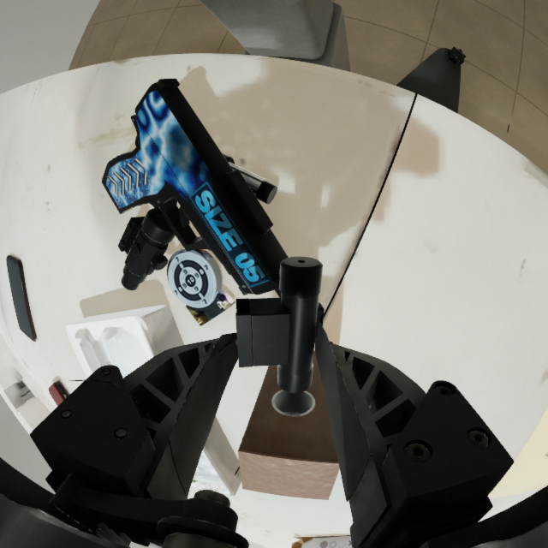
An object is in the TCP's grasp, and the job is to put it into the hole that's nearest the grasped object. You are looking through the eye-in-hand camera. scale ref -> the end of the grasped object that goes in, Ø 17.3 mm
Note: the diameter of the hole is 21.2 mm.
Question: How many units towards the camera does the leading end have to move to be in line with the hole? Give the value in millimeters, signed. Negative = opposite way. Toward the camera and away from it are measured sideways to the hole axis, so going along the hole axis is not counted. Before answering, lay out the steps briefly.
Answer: Leading end at [294, 382], hole at [293, 401]
Gap along the axis ≈ 17.1 mm
Pushed straight in, it lands at [292, 406]
Its miss has a component of 5.1 px closer to the camera
Scale that way ≈ 1.2 px/mm
Offset = 5.1 / 1.2 = 4.2 mm
Final answer: -4.2

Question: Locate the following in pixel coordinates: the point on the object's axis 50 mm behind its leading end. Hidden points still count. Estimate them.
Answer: [300, 293]

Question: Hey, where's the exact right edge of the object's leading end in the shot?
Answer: [311, 383]

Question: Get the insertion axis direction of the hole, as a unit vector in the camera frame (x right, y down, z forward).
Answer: [-0.02, 0.96, 0.27]

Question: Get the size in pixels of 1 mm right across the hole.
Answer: 1.8

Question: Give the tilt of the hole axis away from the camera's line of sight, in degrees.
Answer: 48°

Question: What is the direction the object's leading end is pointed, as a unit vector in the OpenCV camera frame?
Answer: [-0.01, 0.94, 0.33]

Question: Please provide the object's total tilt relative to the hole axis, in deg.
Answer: 4°
